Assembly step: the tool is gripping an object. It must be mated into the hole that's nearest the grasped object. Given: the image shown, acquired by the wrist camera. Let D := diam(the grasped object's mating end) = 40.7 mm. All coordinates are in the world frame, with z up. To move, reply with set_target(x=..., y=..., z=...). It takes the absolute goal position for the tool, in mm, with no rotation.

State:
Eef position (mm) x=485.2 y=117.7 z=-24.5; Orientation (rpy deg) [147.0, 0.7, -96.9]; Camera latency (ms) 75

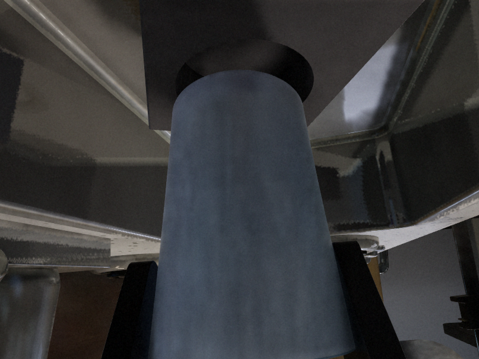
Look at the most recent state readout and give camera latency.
75 ms

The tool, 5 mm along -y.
set_target(x=485.2, y=112.7, z=-24.5)
